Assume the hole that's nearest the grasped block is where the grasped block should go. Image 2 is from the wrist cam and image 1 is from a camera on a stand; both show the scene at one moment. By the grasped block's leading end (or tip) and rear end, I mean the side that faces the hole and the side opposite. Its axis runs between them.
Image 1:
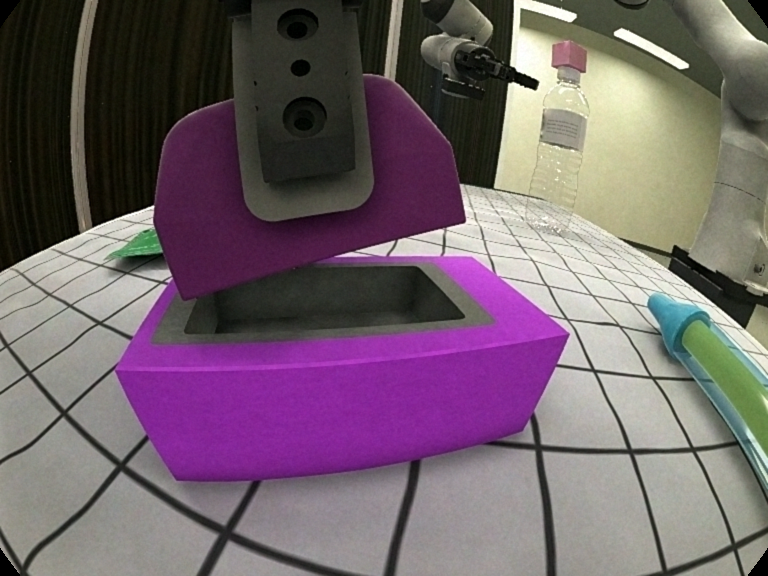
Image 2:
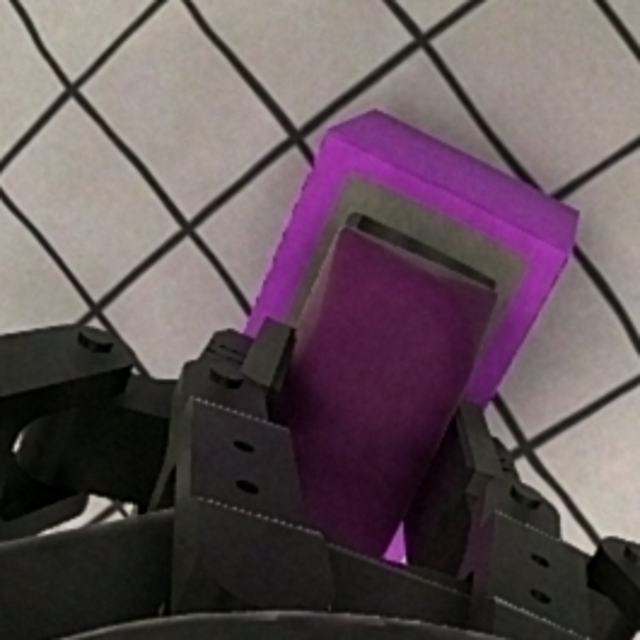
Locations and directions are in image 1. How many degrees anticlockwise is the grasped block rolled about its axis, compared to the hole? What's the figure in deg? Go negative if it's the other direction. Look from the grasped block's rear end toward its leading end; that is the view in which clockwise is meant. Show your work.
Across its leading end, its midline runs from (199, 284) to (439, 217)
Matched to the hole, that would run from (200, 284) to (439, 217)
So it's rolled about 1° anticlockwise
Final answer: 1
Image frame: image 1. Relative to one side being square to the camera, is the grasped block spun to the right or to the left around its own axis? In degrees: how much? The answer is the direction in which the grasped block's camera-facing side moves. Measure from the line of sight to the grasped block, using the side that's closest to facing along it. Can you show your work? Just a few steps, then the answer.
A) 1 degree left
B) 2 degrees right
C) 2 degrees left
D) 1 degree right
Across its leading end, its midline runs from (199, 284) to (439, 217)
Square to the camera, that would run from (201, 283) to (441, 218)
So it's rolled about 2° to the right
Final answer: B
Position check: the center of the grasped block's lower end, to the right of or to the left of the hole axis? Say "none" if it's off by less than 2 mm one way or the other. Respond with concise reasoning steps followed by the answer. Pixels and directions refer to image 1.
Leading end at (320, 247), hole at (323, 292)
Gap along the axis ≈ 11.9 mm
Pushed straight in, it lands at (319, 292)
Its miss has a component of 3.6 px to the left
Scale that way ≈ 3.95 px/mm
Offset = 3.6 / 3.95 = 0.9 mm
Final answer: none
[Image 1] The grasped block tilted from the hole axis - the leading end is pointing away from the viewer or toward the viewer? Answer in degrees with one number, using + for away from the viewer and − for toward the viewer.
-10
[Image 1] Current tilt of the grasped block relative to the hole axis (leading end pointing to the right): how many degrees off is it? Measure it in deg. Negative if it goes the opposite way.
16
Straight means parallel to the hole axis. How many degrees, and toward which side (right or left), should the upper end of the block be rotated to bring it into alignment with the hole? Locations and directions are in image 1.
16° to the right
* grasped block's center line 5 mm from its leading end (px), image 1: (315, 227)
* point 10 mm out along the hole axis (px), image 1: (324, 255)
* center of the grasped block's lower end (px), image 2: (350, 397)
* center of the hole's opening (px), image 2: (362, 378)
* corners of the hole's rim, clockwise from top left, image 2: (352, 207), (502, 283), (373, 529), (243, 462)
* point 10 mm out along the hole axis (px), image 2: (350, 397)
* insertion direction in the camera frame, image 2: [0.19, -0.39, 0.90]
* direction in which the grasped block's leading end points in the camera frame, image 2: [-0.09, -0.25, 0.96]
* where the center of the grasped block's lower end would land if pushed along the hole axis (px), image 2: (365, 375)
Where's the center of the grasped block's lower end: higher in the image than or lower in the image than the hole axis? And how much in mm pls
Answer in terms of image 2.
higher, 0.8 mm
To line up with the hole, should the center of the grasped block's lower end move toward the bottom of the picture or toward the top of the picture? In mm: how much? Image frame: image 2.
down, 0.8 mm
